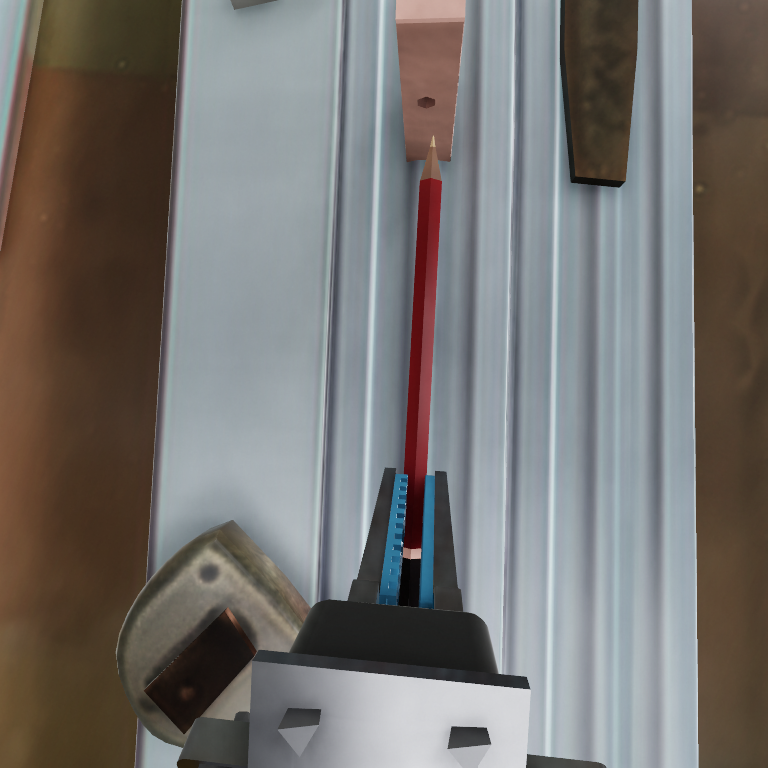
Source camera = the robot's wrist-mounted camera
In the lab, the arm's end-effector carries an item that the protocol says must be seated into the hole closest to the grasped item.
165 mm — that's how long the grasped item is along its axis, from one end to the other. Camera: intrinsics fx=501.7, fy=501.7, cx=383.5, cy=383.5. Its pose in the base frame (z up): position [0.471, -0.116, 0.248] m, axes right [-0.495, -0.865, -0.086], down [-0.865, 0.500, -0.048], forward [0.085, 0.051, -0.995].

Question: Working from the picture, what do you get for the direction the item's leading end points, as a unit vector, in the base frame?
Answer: [0.84, -0.54, -0.01]

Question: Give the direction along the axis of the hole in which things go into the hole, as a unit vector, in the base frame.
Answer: [0.85, -0.53, 0.00]

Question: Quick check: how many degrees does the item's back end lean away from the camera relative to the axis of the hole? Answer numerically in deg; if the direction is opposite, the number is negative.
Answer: -0.7

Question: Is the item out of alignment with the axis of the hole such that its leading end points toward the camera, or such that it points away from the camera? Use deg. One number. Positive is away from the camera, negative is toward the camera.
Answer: 0.7

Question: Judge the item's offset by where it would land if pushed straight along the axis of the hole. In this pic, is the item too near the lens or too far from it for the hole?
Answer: Too near

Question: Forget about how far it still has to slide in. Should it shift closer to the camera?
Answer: No

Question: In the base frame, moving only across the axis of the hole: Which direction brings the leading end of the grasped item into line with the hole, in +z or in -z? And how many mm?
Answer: 1.9 mm -z

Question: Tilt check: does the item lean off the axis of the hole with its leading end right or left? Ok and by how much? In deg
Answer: 1.1° right

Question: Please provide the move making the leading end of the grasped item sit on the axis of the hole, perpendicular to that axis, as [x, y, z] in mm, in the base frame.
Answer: [1.4, 2.3, -1.9]

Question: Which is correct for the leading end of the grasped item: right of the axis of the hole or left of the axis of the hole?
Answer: right

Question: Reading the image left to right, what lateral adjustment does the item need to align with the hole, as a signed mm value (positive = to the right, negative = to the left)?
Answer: -2.7 mm
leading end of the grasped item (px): (433, 136)
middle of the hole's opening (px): (426, 102)
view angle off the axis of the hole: 58.1°
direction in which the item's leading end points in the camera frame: [0.06, -1.00, 0.06]

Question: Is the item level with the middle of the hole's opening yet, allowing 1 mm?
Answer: no
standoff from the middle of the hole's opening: 12.5 mm
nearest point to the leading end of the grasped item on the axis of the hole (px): (425, 139)
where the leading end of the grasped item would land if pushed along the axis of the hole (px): (434, 99)
